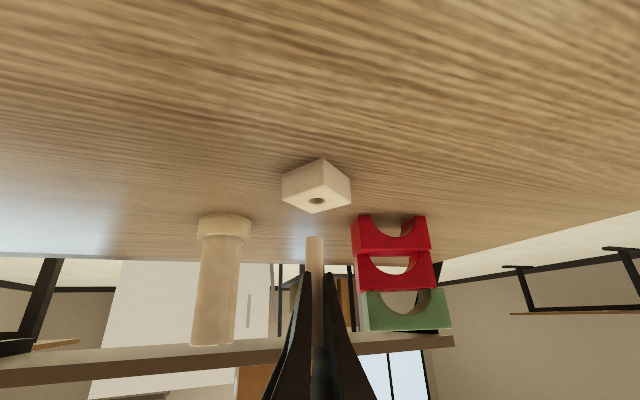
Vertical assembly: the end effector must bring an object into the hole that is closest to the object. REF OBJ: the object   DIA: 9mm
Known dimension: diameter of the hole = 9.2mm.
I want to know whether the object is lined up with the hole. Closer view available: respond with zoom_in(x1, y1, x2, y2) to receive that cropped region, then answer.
zoom_in(230, 150, 410, 330)
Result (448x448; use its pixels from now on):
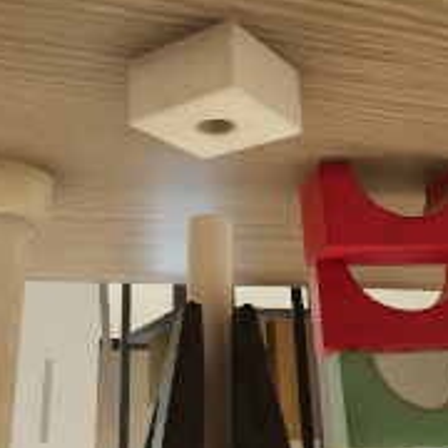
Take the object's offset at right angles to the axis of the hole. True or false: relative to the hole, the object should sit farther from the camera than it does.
True
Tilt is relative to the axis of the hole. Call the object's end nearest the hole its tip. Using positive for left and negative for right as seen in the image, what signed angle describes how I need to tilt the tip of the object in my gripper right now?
2°
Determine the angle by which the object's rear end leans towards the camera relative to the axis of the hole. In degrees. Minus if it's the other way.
0
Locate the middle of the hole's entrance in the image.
(216, 128)
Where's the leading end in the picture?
(209, 219)
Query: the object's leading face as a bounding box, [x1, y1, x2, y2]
[188, 213, 231, 224]
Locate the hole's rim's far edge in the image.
(216, 136)
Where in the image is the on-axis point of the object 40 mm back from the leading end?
(208, 433)
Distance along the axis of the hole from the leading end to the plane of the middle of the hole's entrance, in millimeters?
22.7 mm
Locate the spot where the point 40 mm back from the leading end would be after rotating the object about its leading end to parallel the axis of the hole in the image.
(216, 432)
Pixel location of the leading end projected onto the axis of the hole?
(219, 226)
